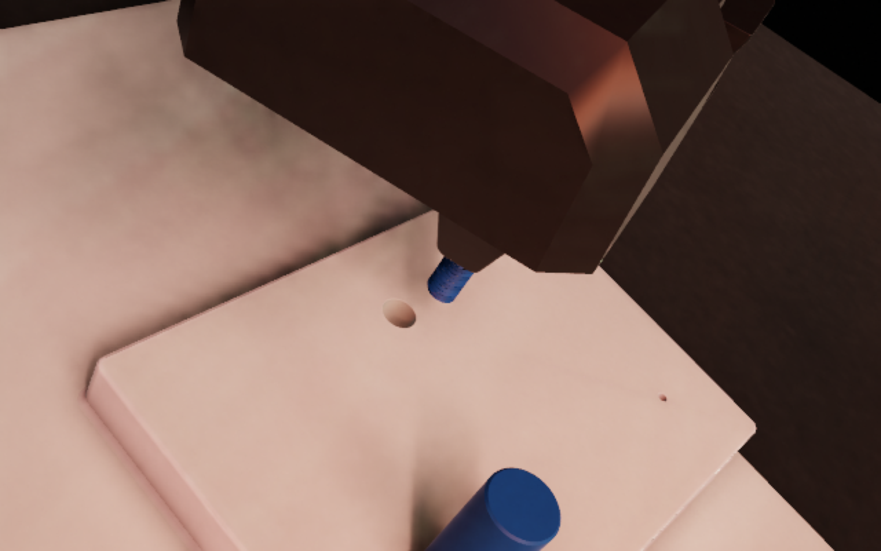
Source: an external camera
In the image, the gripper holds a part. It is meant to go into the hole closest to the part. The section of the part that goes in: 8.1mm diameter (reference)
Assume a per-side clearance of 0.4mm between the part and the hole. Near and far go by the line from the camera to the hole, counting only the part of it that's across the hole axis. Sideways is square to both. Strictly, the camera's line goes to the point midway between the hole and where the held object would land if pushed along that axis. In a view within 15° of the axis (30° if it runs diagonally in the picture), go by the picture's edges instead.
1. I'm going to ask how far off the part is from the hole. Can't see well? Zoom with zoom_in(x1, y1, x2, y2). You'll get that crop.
zoom_in(360, 250, 510, 400)
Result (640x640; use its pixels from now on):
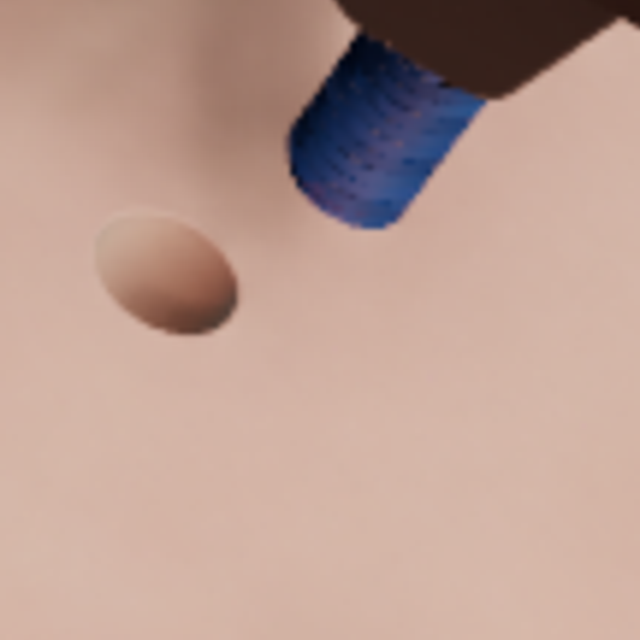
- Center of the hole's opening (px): (167, 271)
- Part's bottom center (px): (346, 172)
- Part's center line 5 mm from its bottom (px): (384, 119)
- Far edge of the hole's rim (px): (197, 228)
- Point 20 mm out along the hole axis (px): (306, 57)
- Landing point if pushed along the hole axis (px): (242, 325)
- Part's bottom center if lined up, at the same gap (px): (268, 117)
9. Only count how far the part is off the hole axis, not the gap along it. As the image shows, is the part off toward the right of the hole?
Yes
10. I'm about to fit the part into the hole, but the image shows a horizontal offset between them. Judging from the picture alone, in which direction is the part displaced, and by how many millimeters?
Right, 5 mm.
